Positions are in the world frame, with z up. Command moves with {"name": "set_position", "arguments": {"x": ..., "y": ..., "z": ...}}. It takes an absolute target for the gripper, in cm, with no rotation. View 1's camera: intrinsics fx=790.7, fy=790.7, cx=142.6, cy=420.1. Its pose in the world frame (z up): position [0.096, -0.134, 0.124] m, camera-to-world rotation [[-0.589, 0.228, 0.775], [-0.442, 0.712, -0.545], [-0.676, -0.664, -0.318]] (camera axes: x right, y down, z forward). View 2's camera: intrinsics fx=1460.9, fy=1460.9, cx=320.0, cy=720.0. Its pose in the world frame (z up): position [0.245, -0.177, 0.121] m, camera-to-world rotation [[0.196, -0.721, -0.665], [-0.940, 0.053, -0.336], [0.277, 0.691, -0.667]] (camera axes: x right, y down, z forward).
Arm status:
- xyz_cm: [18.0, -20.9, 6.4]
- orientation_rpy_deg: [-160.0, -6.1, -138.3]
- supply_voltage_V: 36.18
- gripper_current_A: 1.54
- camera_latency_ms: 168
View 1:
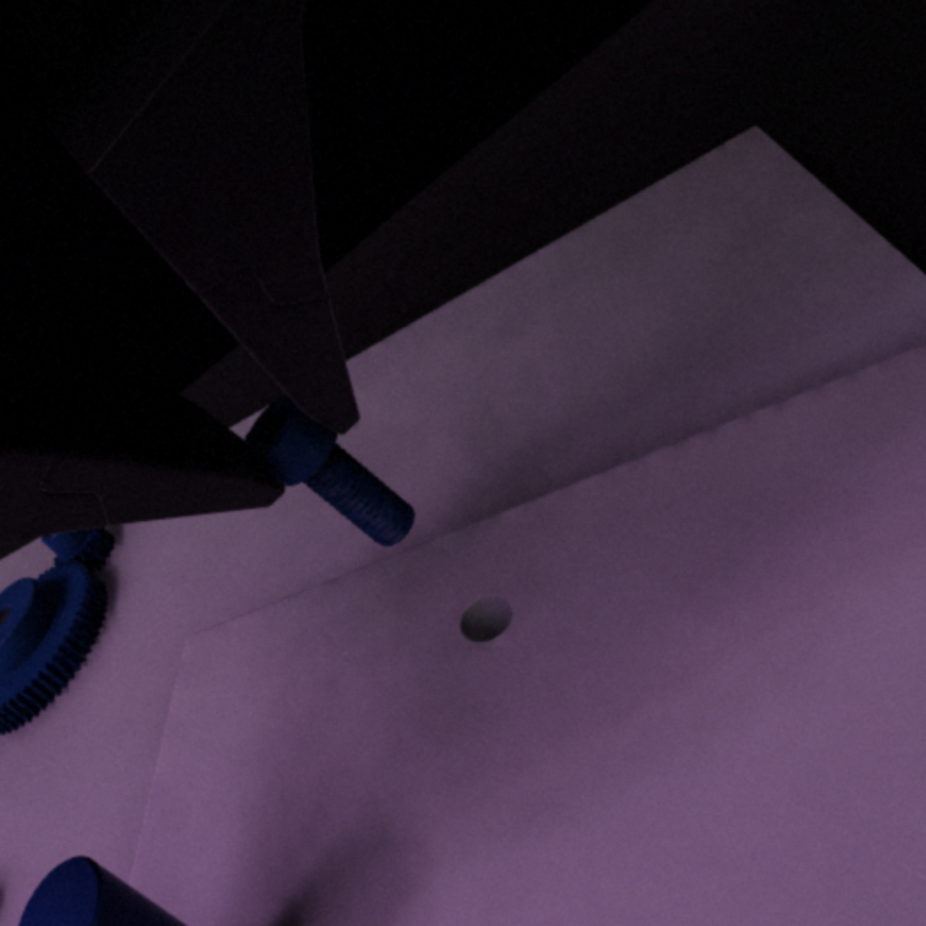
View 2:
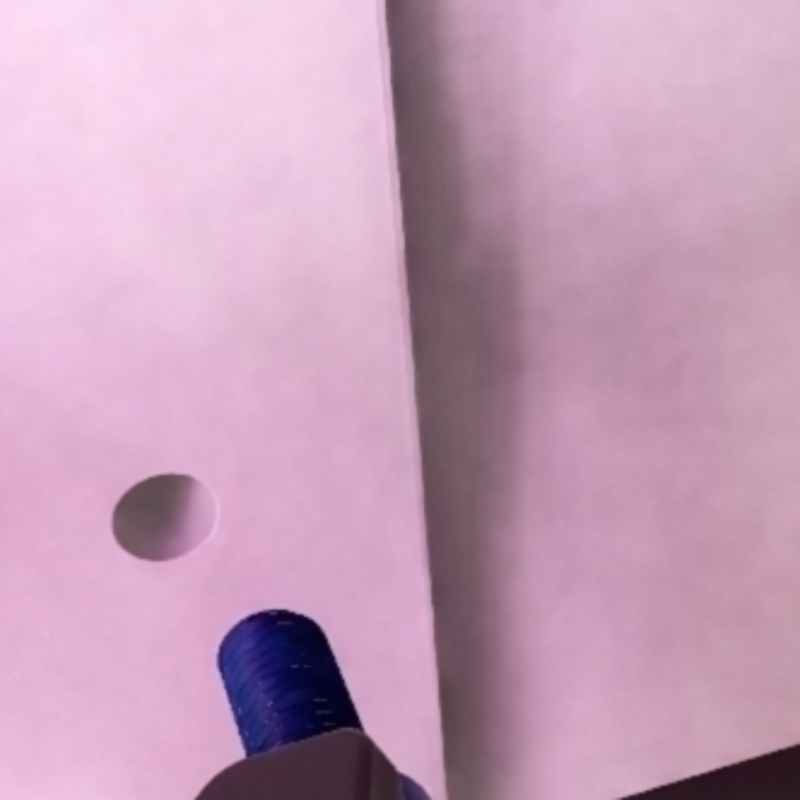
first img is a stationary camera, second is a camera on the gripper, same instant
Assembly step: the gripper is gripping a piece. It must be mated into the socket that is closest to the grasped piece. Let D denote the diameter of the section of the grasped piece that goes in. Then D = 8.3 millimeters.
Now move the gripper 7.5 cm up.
{"name": "set_position", "arguments": {"x": 18.0, "y": -20.9, "z": 13.9}}
